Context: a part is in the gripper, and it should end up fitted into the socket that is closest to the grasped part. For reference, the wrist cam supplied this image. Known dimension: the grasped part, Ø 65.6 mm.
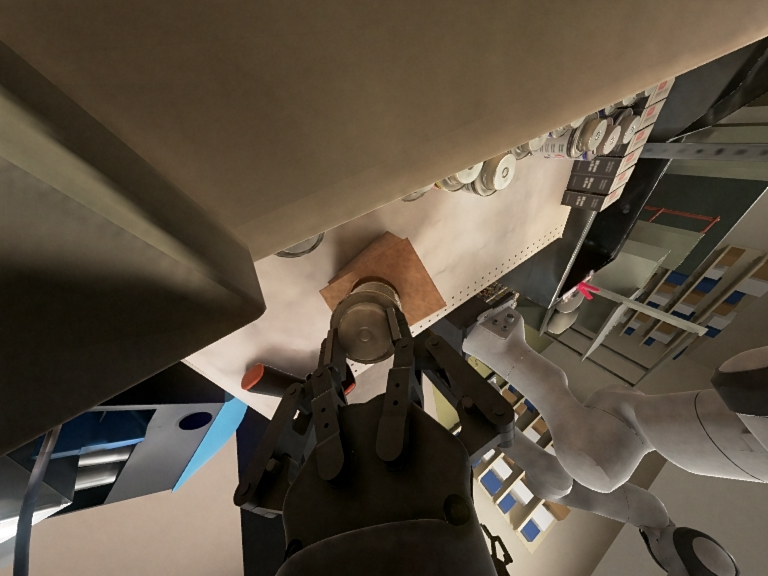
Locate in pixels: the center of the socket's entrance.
(372, 304)
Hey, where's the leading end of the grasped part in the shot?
(374, 308)
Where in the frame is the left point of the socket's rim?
(344, 303)
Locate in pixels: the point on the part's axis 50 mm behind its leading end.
(370, 319)
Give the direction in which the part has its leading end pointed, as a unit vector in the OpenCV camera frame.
[0.04, -0.13, 0.99]
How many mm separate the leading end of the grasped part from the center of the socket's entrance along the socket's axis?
Hard to tell when looking along the axis: probably 0 to 28 mm. A side view would settle it.
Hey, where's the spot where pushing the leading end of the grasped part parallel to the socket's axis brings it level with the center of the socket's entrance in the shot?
(374, 307)
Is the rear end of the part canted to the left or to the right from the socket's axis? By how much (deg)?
right, 1 deg
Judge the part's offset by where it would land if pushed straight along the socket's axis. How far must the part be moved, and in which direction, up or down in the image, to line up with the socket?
4.3 mm up
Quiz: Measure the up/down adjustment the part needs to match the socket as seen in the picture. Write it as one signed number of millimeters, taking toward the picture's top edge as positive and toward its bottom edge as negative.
+4.3 mm
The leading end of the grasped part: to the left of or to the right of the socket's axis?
right
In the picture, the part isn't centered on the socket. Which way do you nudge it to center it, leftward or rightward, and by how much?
Leftward, 2.8 mm
